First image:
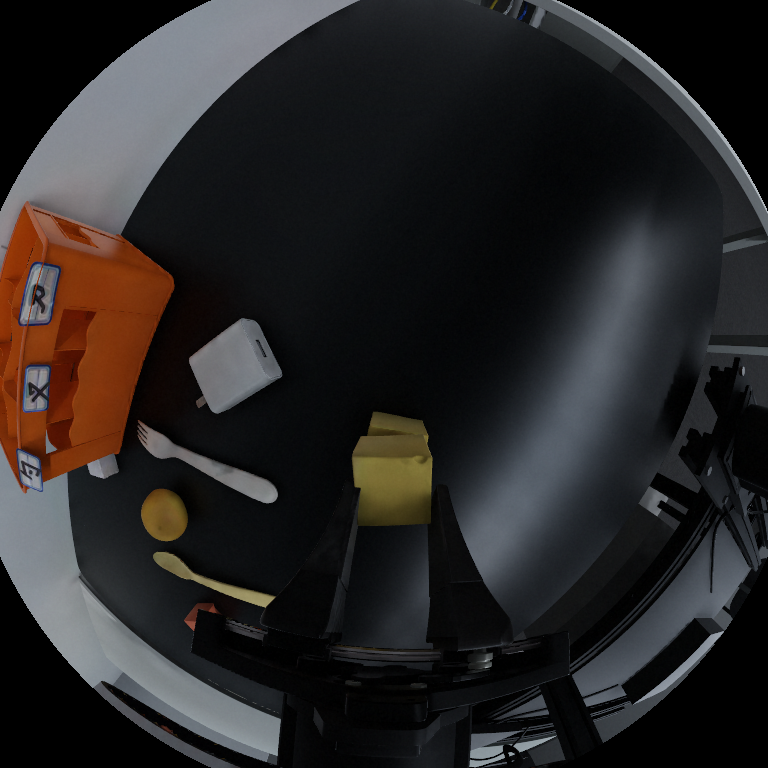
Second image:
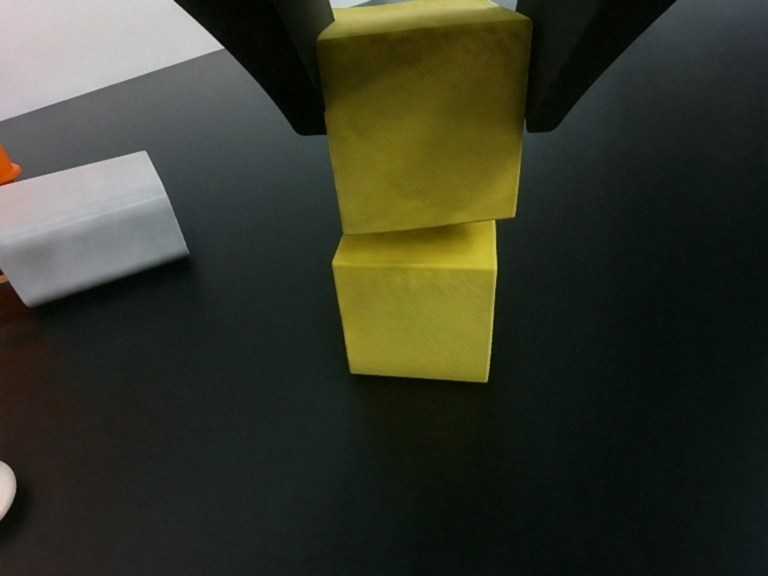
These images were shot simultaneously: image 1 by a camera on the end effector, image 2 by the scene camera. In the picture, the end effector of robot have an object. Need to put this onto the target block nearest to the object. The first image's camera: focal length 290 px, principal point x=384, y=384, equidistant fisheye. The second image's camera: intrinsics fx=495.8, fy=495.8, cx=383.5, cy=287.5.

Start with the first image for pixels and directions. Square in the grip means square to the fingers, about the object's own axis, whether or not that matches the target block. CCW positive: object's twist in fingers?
+7°

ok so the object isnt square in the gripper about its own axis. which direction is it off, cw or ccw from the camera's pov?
ccw

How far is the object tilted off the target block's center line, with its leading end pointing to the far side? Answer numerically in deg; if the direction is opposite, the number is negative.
0

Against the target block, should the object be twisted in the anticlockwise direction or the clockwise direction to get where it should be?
clockwise

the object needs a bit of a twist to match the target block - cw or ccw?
cw
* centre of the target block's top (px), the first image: x=393, y=459
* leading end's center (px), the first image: x=393, y=465
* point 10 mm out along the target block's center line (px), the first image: x=393, y=465
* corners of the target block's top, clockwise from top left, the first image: x=369, y=425, x=429, y=436, x=416, y=490, x=358, y=480
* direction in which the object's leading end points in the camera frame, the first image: [0.04, -0.10, 0.99]
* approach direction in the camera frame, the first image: [0.04, -0.11, 0.99]
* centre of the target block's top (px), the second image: x=419, y=221
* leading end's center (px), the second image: x=418, y=189
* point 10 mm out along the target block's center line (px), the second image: x=417, y=181
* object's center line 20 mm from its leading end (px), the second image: x=415, y=96
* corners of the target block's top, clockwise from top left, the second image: x=360, y=187, x=494, y=188, x=496, y=266, x=328, y=261
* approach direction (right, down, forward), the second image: [0.07, 0.79, 0.61]
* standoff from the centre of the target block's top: 8.1 mm
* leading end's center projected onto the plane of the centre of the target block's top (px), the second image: x=419, y=222
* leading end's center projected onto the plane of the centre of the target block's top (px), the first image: x=393, y=459
